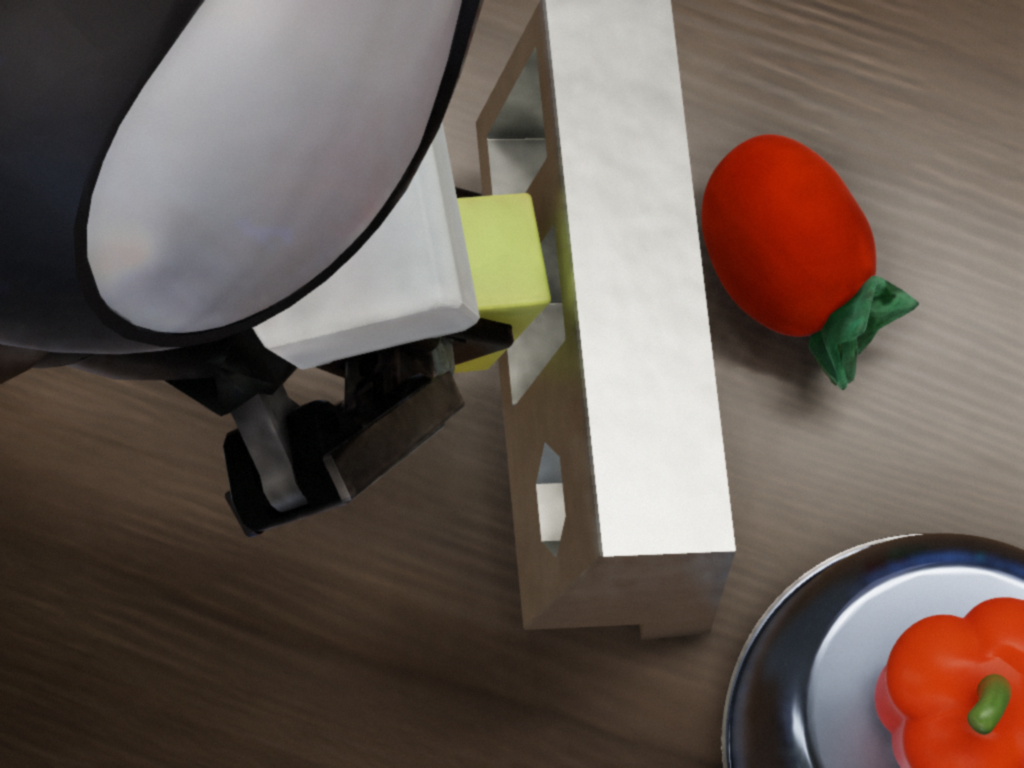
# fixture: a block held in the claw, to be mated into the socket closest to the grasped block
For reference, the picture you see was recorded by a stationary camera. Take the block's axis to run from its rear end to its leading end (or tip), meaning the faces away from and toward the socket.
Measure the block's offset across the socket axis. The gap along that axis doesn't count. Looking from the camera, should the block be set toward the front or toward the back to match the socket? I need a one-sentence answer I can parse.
It should be set toward the front.

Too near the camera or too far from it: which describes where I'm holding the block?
Too far from it.

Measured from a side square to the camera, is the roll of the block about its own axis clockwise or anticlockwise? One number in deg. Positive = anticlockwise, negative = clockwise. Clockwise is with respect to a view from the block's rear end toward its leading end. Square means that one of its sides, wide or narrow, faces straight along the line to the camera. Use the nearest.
17

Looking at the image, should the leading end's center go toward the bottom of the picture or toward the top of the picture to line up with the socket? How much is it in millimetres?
9 mm down

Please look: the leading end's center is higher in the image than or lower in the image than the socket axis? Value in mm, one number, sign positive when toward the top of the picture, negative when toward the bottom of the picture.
9

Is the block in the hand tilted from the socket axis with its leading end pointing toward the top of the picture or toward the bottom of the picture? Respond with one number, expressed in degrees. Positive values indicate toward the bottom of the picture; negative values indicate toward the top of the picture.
-4

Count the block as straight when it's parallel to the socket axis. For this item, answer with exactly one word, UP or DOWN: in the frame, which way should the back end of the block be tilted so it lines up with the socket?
UP

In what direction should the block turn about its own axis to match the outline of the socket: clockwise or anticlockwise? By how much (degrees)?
1 degree anticlockwise

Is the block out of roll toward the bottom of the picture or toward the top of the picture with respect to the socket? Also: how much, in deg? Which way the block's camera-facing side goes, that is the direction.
1 degree down

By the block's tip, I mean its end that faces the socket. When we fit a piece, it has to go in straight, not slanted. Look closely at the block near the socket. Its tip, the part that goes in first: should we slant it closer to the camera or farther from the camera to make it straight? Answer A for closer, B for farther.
A

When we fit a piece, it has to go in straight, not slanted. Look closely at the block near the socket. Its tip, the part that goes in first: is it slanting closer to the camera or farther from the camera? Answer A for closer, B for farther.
B
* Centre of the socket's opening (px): (532, 319)
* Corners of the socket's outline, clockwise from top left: (553, 223), (565, 339), (512, 408), (502, 300)
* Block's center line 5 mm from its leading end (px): (492, 285)
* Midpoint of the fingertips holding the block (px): (471, 281)
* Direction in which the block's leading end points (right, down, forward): [0.95, -0.10, 0.30]
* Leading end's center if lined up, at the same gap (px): (513, 319)
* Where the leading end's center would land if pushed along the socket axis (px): (530, 283)
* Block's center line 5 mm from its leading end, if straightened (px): (492, 284)
